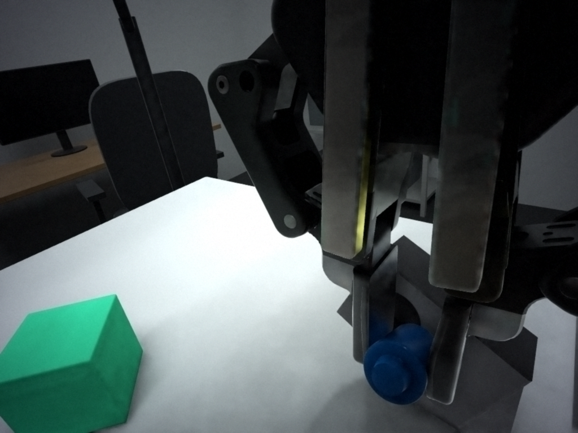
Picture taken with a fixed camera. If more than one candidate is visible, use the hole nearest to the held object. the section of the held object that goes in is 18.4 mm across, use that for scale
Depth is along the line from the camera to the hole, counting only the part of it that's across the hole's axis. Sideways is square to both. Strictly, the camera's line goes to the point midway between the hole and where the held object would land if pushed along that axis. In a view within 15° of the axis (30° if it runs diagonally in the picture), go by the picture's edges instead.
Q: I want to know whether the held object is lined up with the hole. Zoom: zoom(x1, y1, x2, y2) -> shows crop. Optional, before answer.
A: zoom(340, 243, 530, 433)
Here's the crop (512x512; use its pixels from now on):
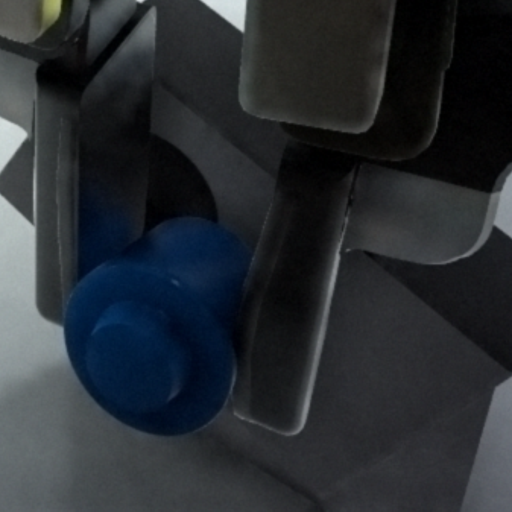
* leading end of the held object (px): [199, 278]
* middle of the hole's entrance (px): [136, 200]
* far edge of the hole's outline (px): [101, 251]
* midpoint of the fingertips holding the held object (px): [176, 318]
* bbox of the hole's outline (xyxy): [62, 125, 217, 275]
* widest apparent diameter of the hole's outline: 174 px
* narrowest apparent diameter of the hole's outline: 127 px
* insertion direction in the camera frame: [0.61, -0.24, 0.75]
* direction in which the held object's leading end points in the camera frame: [0.57, -0.02, 0.82]
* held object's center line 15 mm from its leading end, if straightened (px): [157, 344]
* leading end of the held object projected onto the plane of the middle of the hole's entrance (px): [219, 248]
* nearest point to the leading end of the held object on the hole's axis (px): [113, 227]
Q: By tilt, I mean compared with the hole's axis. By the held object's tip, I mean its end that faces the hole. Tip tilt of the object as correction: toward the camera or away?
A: As correction, the tip should be tilted 13° toward the camera.
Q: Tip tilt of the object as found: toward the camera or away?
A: As found, the tip is tilted 13° away from the camera.
